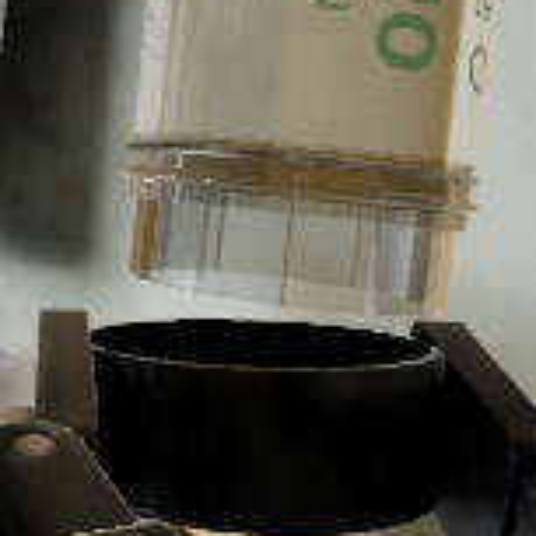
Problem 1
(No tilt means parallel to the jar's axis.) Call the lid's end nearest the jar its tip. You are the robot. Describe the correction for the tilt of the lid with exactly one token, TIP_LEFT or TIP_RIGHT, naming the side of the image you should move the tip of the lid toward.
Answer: TIP_RIGHT

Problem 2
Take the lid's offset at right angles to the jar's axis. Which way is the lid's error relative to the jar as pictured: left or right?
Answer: Left

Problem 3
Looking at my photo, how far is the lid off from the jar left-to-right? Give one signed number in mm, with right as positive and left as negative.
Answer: -3.2 mm

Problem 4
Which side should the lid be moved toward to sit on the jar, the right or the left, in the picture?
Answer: right
